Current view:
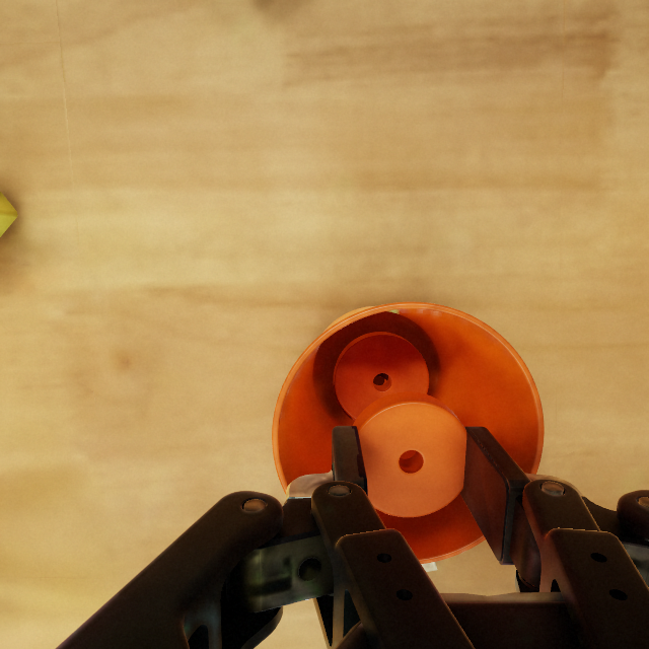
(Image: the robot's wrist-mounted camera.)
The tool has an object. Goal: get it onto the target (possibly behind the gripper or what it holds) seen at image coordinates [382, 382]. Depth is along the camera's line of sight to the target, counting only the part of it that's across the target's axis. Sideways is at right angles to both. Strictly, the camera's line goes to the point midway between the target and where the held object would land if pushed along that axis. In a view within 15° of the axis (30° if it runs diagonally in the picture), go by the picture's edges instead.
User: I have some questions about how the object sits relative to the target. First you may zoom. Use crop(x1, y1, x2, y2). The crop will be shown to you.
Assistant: crop(220, 280, 520, 580)
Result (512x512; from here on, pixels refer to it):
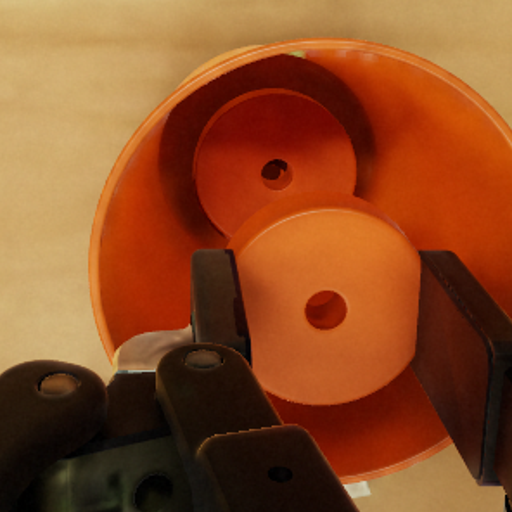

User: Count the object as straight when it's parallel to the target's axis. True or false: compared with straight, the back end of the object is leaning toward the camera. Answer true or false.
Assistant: false

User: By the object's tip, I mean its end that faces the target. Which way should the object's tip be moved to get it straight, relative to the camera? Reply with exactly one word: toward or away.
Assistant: away

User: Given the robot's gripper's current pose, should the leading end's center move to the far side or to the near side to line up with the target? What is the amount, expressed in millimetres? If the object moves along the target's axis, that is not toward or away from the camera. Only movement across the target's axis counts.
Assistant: Near side, 10.0 mm

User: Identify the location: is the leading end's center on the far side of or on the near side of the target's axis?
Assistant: Far side

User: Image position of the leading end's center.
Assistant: [316, 285]

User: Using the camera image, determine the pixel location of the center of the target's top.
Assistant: [276, 174]

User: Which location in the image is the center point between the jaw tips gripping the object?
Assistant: [319, 298]

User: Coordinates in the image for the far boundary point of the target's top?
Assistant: [310, 245]

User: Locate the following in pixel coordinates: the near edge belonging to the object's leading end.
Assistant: [274, 198]

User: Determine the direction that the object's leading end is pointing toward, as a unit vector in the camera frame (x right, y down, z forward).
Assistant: [-0.03, -0.20, 0.98]

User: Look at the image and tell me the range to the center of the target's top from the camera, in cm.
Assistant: 21.4 cm

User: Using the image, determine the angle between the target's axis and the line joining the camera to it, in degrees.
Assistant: 15°

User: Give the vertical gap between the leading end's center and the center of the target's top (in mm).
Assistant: 43.4 mm

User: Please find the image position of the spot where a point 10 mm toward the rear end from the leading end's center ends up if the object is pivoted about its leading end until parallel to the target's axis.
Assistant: [325, 306]

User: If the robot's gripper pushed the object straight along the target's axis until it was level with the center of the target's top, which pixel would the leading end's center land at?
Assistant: [285, 217]
